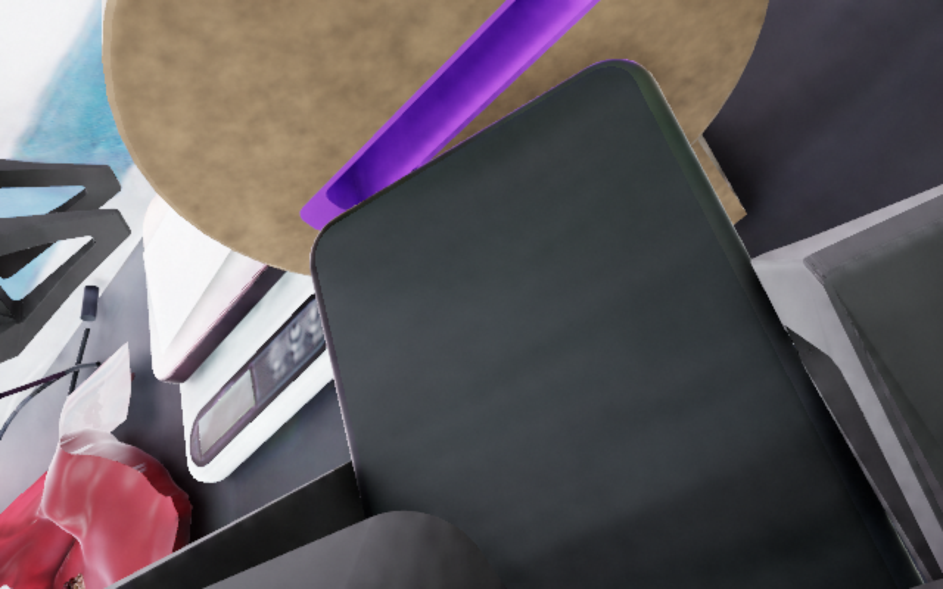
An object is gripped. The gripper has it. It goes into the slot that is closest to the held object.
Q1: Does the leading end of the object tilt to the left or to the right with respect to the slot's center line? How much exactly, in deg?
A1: 1° left

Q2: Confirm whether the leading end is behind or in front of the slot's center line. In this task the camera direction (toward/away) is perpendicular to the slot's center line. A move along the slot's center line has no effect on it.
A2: behind

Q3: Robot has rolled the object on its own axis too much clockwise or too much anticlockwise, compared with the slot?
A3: clockwise

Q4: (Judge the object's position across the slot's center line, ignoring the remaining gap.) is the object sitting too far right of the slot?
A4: no

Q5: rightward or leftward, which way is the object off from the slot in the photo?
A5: leftward

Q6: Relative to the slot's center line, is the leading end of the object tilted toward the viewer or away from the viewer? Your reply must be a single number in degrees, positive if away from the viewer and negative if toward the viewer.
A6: -5

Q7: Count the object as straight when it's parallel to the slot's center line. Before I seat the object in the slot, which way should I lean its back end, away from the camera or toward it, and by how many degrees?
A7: Toward the camera, by 5 degrees.
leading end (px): x=461, y=152
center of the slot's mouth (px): x=460, y=91
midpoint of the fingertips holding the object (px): x=563, y=396
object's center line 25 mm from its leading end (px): x=499, y=257
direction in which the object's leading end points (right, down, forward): [-0.28, -0.84, 0.46]
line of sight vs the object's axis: 53°

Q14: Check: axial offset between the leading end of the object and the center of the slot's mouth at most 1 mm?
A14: no
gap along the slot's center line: 12.6 mm
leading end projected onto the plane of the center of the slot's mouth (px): x=447, y=108
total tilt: 5°
